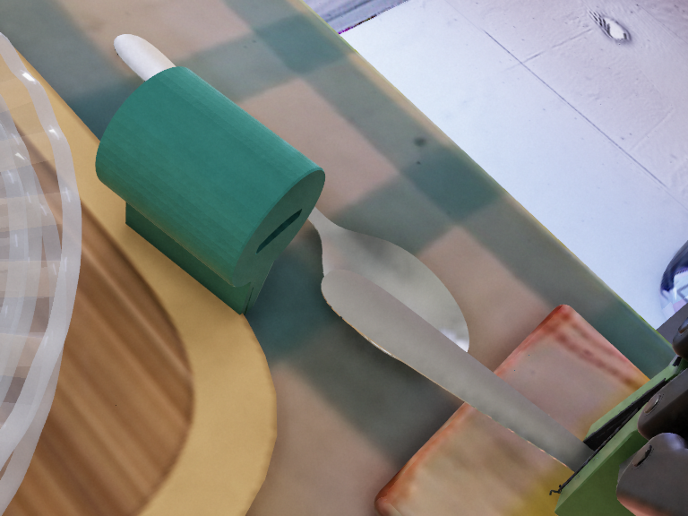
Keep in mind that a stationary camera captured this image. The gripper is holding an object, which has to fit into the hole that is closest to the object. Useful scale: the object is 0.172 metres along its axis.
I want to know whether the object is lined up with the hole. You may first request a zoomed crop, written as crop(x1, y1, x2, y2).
crop(200, 80, 560, 440)
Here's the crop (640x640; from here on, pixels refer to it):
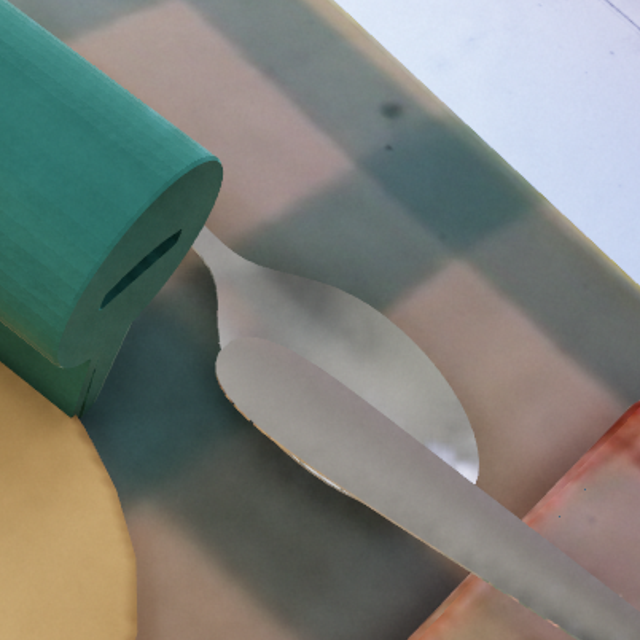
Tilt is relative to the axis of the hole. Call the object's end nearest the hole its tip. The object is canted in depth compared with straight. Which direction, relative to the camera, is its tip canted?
Away from the camera
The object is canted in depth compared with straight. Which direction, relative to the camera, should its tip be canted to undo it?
Toward the camera
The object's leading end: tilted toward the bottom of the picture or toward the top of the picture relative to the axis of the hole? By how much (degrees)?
0.4° down
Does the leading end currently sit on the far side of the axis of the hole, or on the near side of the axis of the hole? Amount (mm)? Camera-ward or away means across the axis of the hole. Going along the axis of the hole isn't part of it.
2.6 mm to the near side
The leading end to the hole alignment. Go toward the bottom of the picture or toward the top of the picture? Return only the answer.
up
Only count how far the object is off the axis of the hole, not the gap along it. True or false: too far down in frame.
True
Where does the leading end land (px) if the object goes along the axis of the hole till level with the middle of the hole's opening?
[130, 274]
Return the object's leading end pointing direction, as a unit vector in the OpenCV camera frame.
[-0.79, -0.59, 0.19]
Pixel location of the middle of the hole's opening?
[142, 265]
